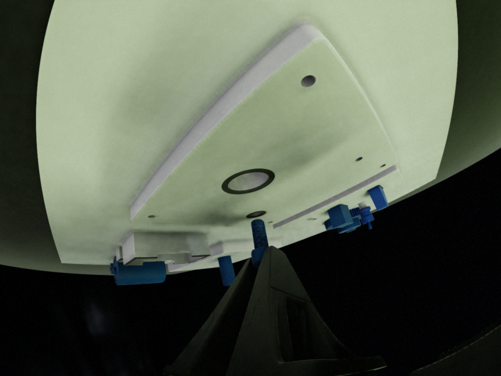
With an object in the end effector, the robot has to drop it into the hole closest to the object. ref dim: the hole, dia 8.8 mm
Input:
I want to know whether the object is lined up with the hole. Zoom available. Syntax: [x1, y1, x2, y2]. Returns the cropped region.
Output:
[230, 190, 330, 290]
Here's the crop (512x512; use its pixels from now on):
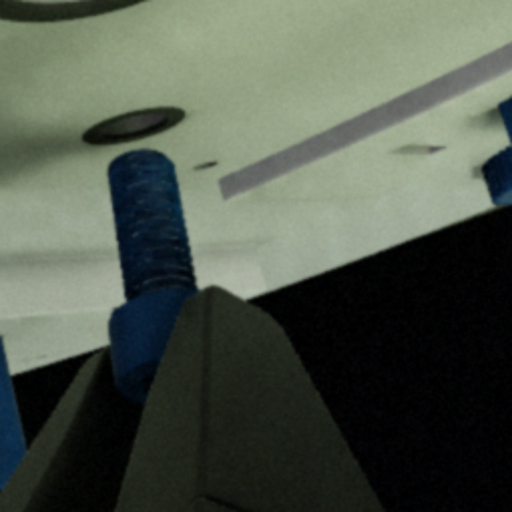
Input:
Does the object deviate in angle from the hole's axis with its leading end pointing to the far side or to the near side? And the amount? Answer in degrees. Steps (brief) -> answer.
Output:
If it were straight, the object would be seen about 76° from end-on
It's seen about 54° from end-on
Its back end leans 76 - 54 = 22° to the near side, so its leading end points to the far side
Answer: 22° to the far side
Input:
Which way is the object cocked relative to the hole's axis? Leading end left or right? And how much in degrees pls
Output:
4° right
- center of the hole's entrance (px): [133, 126]
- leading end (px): [140, 168]
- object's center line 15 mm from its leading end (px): [158, 275]
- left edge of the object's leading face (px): [107, 175]
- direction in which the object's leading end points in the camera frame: [-0.11, -0.70, 0.71]
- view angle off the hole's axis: 74°
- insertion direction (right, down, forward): [-0.22, -0.89, 0.39]
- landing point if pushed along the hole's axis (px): [130, 128]
